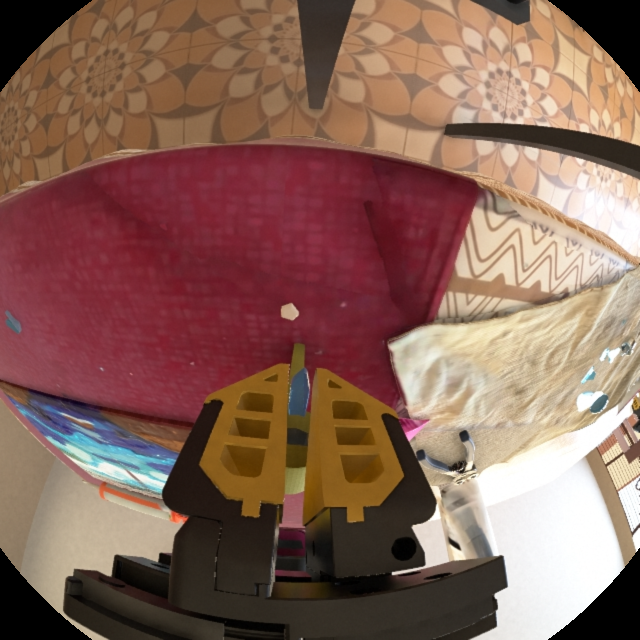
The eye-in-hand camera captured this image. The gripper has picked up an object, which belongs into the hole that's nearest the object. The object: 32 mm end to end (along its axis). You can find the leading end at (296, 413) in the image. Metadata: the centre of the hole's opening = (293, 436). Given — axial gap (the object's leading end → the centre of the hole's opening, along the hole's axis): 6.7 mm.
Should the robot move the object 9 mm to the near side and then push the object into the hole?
Yes. It's already straight, so go ahead.
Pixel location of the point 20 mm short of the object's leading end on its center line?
(300, 388)
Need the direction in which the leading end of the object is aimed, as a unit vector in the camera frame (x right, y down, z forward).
[-0.13, 0.78, 0.61]
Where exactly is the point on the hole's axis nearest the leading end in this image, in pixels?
(294, 429)
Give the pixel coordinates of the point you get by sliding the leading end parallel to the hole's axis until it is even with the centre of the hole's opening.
(295, 420)
